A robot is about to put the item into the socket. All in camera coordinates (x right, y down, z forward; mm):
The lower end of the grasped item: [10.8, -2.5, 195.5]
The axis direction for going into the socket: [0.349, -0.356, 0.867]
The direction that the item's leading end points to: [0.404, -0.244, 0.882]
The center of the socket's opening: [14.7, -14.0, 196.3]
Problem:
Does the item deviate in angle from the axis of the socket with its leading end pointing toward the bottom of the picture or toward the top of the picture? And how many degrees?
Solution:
6° down
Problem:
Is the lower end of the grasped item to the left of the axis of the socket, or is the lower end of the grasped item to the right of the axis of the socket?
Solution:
Left
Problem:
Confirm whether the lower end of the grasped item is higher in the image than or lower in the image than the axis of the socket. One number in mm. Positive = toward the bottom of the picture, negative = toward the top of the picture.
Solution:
10.3
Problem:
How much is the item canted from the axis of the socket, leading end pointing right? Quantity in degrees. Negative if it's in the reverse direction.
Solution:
3
